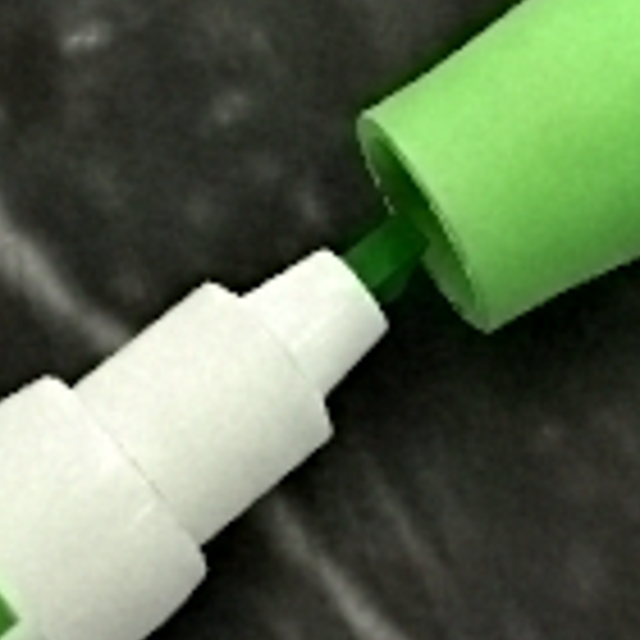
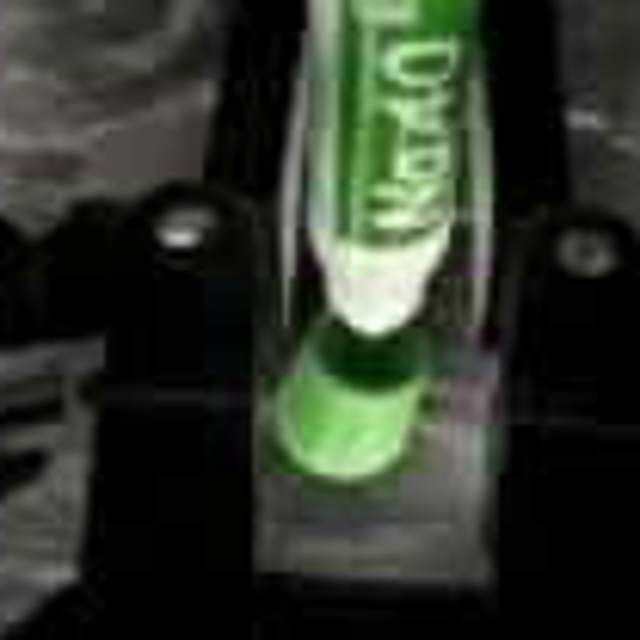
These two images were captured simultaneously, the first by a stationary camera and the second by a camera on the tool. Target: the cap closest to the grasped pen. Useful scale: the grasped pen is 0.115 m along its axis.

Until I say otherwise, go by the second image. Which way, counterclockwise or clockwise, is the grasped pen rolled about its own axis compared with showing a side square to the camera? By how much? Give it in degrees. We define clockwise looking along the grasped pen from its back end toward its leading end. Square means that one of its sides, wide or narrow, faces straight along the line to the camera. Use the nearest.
Can't tell exactly from this view: probably between 21° clockwise and 10° counterclockwise. I'd look again from closer, or from another side.
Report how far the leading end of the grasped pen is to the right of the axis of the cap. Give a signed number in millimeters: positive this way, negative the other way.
-0.2
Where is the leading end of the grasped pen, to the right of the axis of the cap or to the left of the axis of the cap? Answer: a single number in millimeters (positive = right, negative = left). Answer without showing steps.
-0.2
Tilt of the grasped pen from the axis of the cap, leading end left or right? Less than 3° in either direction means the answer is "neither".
Right
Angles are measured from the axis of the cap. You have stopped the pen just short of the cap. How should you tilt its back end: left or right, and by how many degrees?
Right, 8°
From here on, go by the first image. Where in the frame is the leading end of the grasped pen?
[415, 233]
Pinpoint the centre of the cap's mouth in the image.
[421, 225]
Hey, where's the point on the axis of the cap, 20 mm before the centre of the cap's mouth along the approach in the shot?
[142, 390]
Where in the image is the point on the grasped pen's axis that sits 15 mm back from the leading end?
[229, 385]
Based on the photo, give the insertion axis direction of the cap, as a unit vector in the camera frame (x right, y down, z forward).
[0.86, -0.50, 0.12]
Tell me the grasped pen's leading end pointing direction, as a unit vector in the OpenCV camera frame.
[0.77, -0.62, 0.17]
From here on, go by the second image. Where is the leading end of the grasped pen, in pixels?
[371, 339]
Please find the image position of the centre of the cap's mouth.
[370, 344]
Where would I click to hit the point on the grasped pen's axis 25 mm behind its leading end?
[377, 237]
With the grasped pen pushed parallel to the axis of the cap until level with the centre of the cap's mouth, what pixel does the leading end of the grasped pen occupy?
[370, 341]
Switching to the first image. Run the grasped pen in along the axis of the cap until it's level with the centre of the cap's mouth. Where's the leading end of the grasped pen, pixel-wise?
[422, 229]
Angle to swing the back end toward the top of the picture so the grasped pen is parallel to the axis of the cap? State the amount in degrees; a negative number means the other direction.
8
